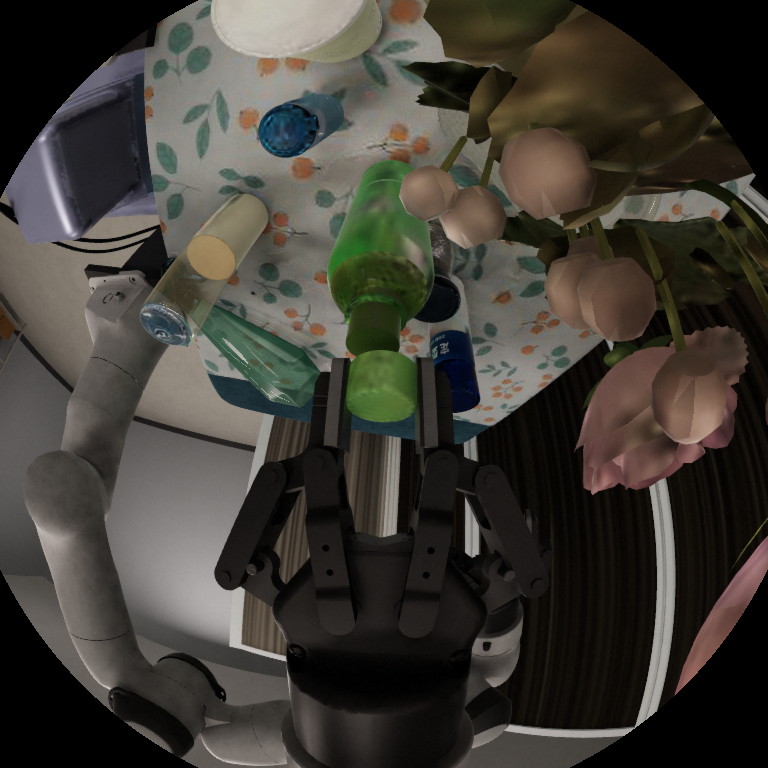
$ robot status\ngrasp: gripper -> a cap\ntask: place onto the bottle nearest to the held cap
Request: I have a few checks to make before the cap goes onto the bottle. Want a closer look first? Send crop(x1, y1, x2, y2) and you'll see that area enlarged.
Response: crop(320, 270, 480, 430)
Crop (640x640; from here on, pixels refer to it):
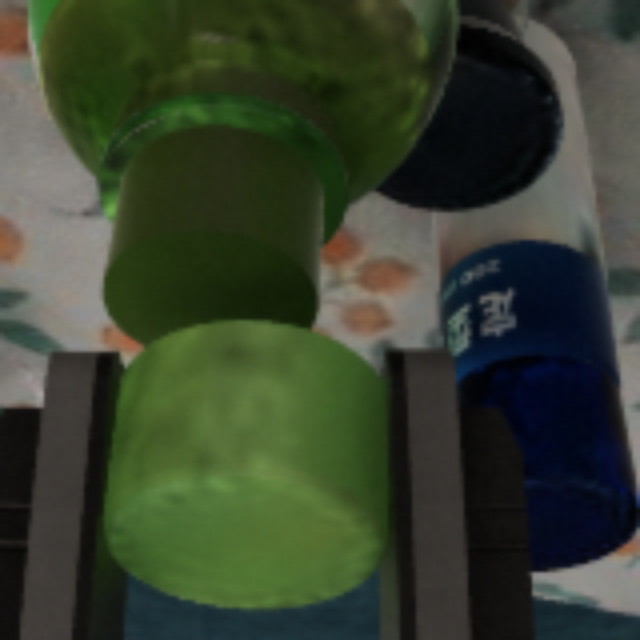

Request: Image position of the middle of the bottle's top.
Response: (210, 302)

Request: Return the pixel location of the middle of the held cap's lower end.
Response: (254, 404)

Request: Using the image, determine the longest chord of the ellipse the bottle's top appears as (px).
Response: 219 px

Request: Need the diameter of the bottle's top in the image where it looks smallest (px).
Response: 135 px

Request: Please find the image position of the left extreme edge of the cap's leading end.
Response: (119, 392)

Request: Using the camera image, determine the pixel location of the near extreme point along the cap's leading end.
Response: (264, 319)

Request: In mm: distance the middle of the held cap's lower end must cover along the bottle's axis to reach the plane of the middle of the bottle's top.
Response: 17.4 mm

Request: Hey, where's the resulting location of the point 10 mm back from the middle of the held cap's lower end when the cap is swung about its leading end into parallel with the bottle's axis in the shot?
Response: (248, 485)

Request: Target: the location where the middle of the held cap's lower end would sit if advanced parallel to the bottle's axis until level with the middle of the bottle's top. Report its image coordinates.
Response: (263, 280)

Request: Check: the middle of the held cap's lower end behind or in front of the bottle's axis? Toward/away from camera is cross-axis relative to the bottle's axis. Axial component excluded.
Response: in front
